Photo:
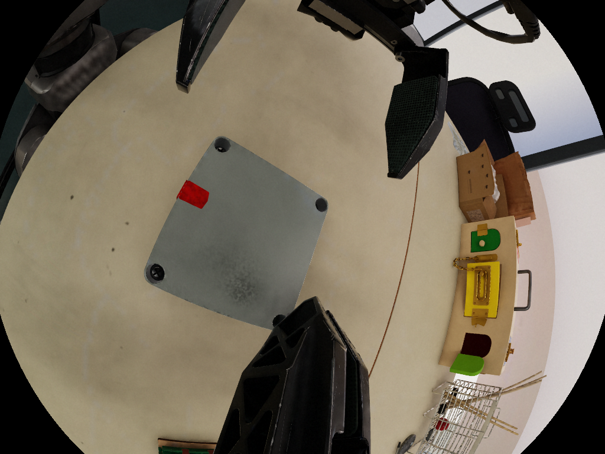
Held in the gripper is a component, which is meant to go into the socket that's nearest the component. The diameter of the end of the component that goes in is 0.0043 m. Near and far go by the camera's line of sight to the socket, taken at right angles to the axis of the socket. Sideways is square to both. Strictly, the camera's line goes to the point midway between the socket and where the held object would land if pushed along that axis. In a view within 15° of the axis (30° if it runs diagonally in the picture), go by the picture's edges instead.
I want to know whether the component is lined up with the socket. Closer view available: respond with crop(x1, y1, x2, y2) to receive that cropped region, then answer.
crop(220, 270, 320, 370)
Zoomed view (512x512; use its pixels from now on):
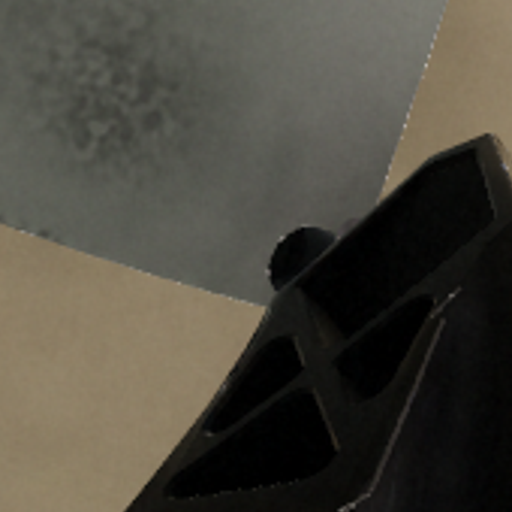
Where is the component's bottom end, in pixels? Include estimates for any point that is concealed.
(351, 238)
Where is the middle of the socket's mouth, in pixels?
(308, 267)
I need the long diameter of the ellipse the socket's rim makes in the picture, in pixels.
82
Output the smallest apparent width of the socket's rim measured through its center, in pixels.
72
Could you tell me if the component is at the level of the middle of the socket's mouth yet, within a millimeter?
no
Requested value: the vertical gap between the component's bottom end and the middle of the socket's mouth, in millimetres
9.2
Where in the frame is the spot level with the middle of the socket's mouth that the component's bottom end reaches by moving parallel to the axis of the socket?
(308, 216)
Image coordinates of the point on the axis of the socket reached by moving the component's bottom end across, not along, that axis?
(351, 292)
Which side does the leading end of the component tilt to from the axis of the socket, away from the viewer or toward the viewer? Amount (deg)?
Unclear from this view: probably between 12° toward and 21° away. I'd look again from closer, or from another side.
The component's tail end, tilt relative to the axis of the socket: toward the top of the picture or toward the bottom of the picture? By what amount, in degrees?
Unclear from this view: somewhere between 24° up and 9° down. I'd look again from closer, or from another side.
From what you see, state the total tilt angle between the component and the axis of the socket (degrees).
5
